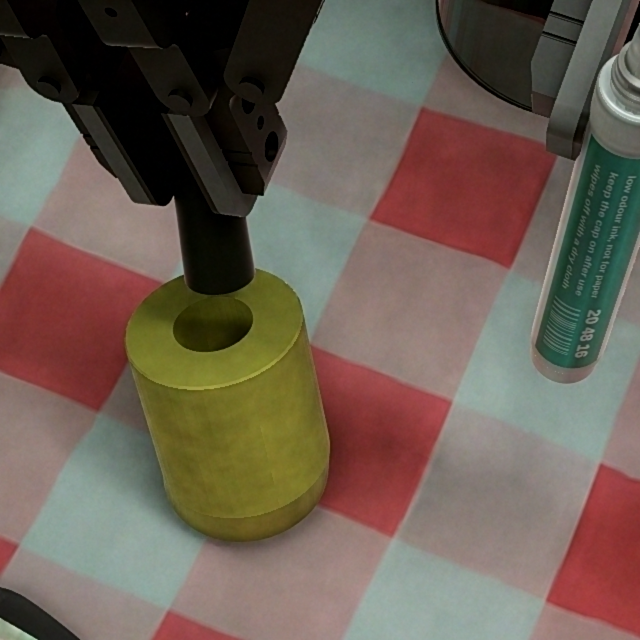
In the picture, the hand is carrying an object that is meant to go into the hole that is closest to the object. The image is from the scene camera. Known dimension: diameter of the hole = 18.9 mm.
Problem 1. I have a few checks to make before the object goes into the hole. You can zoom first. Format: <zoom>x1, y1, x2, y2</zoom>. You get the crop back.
<zoom>130, 180, 360, 410</zoom>
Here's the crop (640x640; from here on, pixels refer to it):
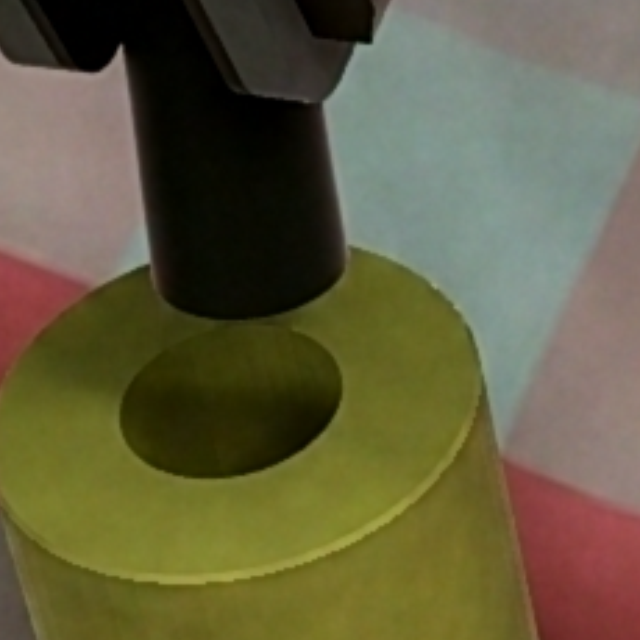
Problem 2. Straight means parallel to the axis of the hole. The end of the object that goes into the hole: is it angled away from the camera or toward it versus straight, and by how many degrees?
Toward the camera, 10°
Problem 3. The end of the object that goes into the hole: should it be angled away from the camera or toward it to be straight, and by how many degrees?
Away from the camera, 10°
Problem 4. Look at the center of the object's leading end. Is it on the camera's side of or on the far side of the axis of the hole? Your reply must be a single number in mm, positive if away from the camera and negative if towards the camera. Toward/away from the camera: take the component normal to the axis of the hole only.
+0.3
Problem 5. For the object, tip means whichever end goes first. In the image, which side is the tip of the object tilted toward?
Left
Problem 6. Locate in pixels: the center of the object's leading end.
[251, 271]
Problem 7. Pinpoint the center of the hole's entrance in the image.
[230, 400]
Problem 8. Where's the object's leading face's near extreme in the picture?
[265, 319]
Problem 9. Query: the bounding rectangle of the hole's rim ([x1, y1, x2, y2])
[119, 324, 342, 478]
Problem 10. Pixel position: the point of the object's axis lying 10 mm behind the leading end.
[235, 165]
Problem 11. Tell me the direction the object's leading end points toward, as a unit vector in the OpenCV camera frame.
[0.10, 0.85, 0.52]
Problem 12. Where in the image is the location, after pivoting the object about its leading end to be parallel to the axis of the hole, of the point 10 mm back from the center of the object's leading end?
[228, 178]
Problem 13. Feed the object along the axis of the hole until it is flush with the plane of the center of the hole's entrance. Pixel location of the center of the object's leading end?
[279, 386]
